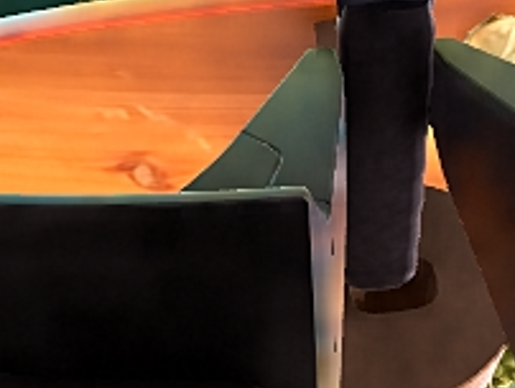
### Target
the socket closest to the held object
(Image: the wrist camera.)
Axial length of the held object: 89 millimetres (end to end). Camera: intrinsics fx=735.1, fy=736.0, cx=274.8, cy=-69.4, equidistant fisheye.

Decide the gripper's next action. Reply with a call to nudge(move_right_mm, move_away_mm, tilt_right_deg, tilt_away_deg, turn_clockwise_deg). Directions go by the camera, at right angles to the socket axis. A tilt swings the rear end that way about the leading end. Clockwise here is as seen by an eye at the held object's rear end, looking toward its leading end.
nudge(3.2, 0.6, 0, -14, 0)
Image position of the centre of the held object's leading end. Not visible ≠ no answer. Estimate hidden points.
[376, 281]
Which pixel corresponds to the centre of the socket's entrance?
[393, 284]
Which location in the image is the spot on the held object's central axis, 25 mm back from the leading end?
[381, 188]
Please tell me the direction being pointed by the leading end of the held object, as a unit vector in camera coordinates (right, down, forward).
[0.05, 0.91, 0.40]
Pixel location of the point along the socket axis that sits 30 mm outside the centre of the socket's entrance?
[400, 205]
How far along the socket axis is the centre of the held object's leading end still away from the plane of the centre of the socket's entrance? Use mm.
3 mm
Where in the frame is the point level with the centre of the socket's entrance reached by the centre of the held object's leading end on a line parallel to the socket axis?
[376, 287]
